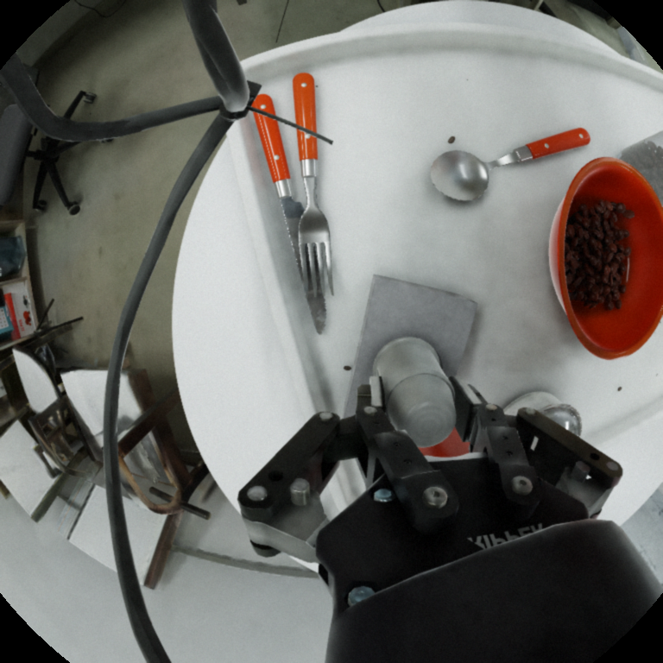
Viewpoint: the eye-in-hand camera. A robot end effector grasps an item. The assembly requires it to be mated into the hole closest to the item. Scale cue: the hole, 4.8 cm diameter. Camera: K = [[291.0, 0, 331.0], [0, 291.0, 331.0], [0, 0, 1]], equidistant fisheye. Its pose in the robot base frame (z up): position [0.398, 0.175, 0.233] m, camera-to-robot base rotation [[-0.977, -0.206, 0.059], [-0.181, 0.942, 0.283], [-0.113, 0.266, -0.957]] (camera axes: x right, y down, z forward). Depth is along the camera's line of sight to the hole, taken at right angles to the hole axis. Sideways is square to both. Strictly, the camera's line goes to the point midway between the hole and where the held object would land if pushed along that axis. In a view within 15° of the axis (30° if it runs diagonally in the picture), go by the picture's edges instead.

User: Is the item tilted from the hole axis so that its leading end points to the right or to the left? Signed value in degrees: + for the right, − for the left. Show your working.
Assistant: Leading end at (406, 369)
50 mm back along its center line: (420, 404)
If it were straight, that would be at (418, 405)
The difference has a component of 2.5 px to the right
At about 1.9 px/mm, that's 2.5 / 1.9 = 1.3 mm
Its rear end leans asin(1.3 / 50) = 1° that way, so its leading end points to the left
=> -1
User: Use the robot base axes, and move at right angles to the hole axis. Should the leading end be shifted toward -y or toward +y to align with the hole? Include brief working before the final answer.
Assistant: Move to the right ≈ 1.2 mm, along [-0.84, -0.54, 0.00]
Move away from the viewer ≈ 4.4 mm, along [-0.54, 0.84, 0.00]
y: 1.2 × -0.54 + 4.4 × 0.84 = 3.0 mm
=> +y
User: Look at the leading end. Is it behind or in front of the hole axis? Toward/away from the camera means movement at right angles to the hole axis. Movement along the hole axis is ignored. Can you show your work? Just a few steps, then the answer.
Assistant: Leading end at (406, 369), hole at (409, 372)
Gap along the axis ≈ 3.2 mm
Pushed straight in, it lands at (405, 367)
Its miss has a component of 5.7 px toward the viewer
Scale that way ≈ 1.31 px/mm
Offset = 5.7 / 1.31 = 4.4 mm
=> in front
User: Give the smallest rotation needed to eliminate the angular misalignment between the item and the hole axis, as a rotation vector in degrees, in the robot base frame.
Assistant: [-1, 1, 0]
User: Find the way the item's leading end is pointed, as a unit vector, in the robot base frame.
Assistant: [0.02, 0.02, -1.00]
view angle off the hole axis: 25°
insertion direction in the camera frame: [0.11, -0.27, 0.96]
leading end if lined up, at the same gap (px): (409, 374)
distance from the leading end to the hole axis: 4.6 mm
